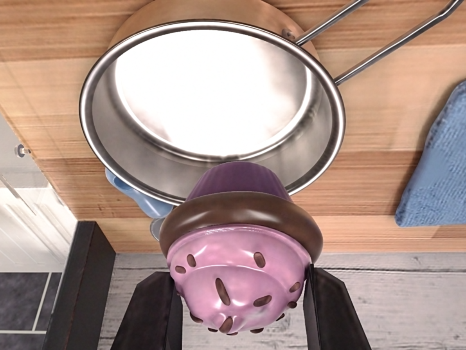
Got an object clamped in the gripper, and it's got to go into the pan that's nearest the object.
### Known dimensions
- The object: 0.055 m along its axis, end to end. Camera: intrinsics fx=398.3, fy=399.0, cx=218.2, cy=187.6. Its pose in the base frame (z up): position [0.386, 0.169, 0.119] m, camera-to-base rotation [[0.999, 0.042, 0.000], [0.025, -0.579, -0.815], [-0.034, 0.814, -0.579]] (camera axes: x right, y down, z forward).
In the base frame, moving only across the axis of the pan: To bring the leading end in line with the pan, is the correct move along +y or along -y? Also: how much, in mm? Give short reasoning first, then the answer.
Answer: Move right ≈ -11.5 mm, along [1.00, 0.01, 0.00]
Move to the far side ≈ -4.7 mm, along [0.01, -1.00, 0.00]
y: -11.5 × 0.01 + -4.7 × -1.0 = 4.6 mm
Answer: 4.6 mm +y
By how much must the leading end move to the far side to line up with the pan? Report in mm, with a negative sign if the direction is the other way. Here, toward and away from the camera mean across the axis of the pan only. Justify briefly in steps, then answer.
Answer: Leading end at (238, 186), pan at (209, 139)
Gap along the axis ≈ 18.3 mm
Pushed straight in, it lands at (238, 148)
Its miss has a component of 8.1 px to the far side
Scale that way ≈ 1.73 px/mm
Offset = 8.1 / 1.73 = 4.7 mm
Answer: -4.7
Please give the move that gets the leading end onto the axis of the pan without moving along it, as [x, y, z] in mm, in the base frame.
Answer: [-11.6, 4.5, 0.0]
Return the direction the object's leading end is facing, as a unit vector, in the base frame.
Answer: [-0.01, -0.05, -1.00]
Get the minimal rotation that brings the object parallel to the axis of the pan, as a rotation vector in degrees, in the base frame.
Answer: [3, 0, 0]
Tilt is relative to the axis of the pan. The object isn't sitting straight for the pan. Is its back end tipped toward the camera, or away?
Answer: Toward
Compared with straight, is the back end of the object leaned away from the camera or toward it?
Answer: Toward the camera
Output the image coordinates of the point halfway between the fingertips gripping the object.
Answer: (239, 286)
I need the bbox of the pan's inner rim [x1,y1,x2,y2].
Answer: [89, 32, 332, 205]
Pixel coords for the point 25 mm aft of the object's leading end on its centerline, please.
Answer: (239, 246)
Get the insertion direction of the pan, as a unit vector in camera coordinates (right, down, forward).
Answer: [0.03, -0.81, 0.58]
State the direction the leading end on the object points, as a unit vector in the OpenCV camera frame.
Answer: [0.03, -0.78, 0.62]
